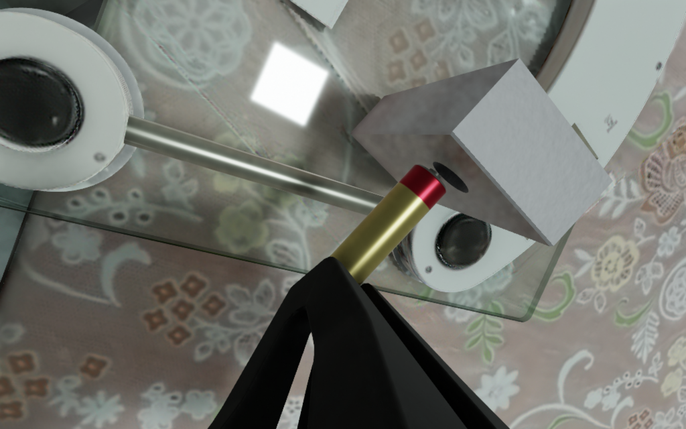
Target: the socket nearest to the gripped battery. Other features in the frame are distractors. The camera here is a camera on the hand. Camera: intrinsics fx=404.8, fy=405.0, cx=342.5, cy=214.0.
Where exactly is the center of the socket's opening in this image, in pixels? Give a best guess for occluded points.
(450, 177)

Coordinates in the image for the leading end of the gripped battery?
(435, 173)

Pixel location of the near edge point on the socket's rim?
(454, 173)

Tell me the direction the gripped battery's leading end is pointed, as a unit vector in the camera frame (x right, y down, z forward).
[0.68, -0.73, -0.01]

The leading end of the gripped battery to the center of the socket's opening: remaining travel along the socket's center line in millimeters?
2.8 mm

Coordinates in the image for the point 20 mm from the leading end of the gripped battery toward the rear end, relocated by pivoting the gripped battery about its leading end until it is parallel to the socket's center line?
(380, 233)

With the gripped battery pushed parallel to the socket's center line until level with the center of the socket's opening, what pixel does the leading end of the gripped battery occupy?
(443, 164)

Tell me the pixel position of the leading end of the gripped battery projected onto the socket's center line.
(443, 185)

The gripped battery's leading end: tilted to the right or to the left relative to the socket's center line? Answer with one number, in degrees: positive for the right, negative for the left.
0

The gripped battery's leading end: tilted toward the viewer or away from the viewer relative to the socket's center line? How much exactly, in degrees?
toward, 1 deg

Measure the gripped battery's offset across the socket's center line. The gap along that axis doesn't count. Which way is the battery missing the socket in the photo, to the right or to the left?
It's missing it to the left.

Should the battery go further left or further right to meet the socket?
right

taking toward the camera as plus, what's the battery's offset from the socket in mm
+4.6 mm
